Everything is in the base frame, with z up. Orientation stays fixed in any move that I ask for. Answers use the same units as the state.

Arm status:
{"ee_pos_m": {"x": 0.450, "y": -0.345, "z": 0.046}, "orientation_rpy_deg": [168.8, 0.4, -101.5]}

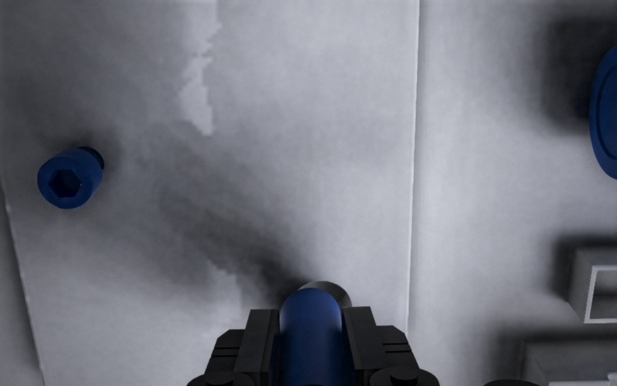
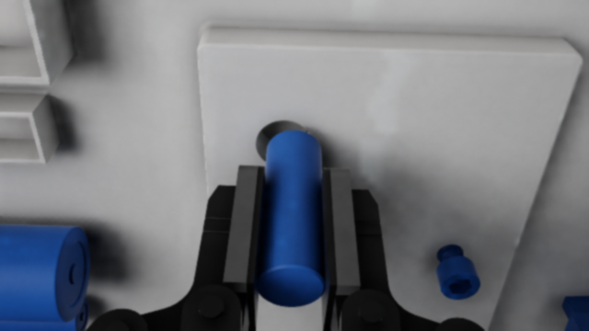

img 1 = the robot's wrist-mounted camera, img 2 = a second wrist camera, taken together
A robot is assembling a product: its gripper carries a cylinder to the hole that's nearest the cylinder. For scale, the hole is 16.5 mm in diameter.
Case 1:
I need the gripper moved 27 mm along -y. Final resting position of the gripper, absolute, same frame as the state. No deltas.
{"x": 0.450, "y": -0.372, "z": 0.046}
